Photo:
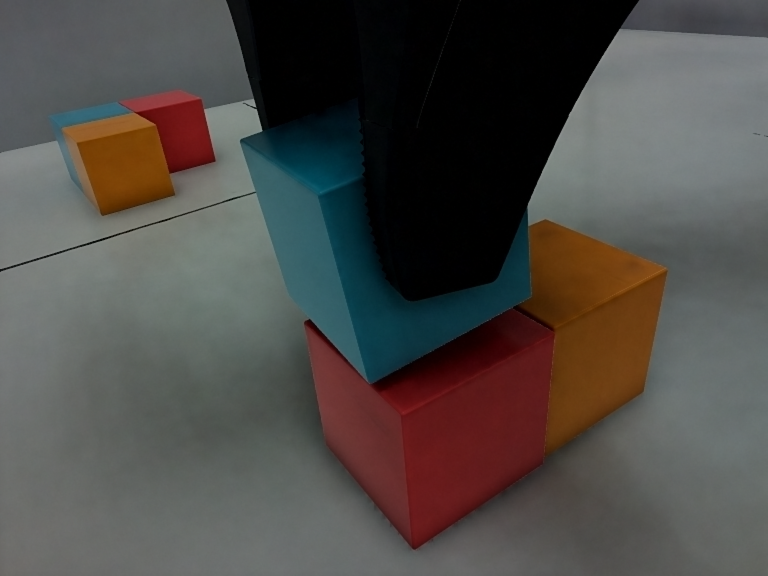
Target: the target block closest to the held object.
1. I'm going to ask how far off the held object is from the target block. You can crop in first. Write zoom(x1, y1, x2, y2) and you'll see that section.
zoom(200, 116, 660, 576)
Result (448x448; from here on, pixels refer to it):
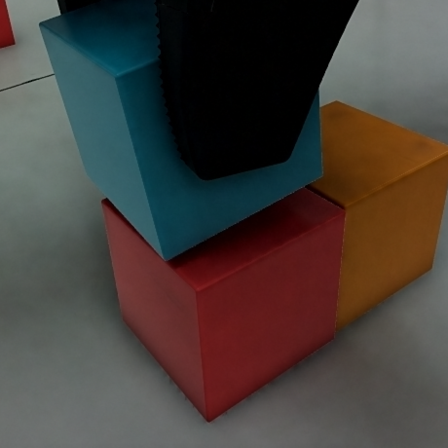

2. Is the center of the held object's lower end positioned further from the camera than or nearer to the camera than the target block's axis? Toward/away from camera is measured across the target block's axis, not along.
Further

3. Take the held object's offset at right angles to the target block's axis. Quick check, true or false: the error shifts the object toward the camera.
False

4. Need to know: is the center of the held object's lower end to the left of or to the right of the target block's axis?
Left

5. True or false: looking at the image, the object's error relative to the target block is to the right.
False

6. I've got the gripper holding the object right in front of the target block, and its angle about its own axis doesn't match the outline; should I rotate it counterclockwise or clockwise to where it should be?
Rotate it 4° counterclockwise.

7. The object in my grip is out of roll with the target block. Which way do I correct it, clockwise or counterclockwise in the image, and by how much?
Counterclockwise, by 4°.

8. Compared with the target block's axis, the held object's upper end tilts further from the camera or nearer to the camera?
Nearer

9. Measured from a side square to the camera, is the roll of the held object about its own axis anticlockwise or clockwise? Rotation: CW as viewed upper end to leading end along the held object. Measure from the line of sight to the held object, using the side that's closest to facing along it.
Anticlockwise

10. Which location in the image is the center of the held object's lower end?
[197, 176]

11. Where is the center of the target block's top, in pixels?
[218, 204]

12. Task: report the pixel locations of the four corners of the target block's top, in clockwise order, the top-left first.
[98, 199], [232, 144], [348, 210], [197, 292]

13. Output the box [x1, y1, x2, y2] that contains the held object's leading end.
[86, 114, 324, 263]

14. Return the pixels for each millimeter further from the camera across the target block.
2.5

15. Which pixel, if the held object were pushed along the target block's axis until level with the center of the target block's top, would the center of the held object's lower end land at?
[198, 193]

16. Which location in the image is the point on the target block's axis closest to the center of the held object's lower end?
[217, 186]
